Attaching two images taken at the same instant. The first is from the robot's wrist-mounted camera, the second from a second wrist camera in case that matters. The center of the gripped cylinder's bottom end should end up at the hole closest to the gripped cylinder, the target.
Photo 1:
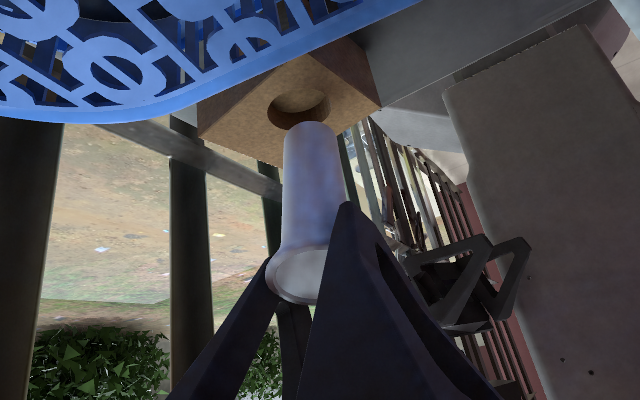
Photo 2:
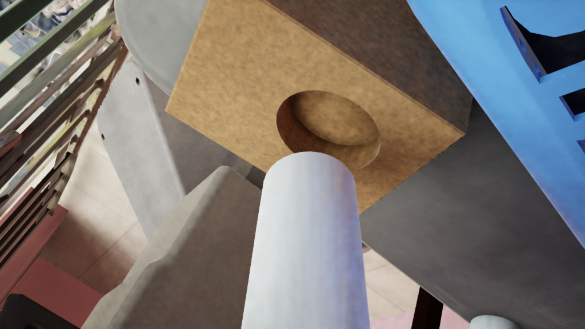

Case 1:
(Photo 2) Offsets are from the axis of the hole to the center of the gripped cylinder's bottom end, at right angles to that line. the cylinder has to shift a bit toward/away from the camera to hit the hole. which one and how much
toward, 1 mm
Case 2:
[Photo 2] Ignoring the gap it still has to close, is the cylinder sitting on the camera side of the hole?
No
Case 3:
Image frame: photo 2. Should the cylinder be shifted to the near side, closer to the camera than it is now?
Yes
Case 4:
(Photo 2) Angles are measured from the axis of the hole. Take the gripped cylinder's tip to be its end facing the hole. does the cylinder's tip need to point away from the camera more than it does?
no
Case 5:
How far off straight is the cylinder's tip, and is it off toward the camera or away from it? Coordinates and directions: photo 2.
17°, away from the camera
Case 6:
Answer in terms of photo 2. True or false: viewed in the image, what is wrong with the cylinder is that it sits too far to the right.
True
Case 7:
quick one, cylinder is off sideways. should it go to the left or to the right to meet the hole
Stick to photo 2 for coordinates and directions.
to the left
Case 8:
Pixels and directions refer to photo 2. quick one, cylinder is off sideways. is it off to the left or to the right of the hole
to the right
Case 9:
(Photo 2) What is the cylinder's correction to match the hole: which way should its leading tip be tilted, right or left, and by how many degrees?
Right, 13 degrees
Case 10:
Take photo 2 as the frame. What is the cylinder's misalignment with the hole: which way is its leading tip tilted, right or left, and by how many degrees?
Left, 13 degrees
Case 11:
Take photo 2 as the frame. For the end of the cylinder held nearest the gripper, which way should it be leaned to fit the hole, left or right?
left
